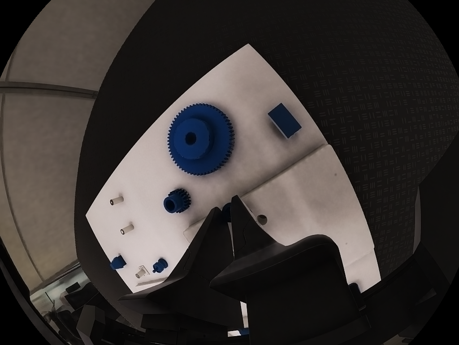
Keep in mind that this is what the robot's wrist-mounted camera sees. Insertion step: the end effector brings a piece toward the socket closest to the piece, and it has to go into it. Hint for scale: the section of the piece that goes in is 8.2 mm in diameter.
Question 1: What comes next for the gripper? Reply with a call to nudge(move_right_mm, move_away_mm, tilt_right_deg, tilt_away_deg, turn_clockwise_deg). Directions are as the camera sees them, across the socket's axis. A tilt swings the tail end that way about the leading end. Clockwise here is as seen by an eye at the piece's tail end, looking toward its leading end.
nudge(11.9, 1.9, 20, 17, 0)
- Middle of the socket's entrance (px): (261, 220)
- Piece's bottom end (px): (247, 214)
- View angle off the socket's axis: 24 degrees
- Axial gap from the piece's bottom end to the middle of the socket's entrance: 3.5 mm
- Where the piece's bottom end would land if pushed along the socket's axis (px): (248, 212)
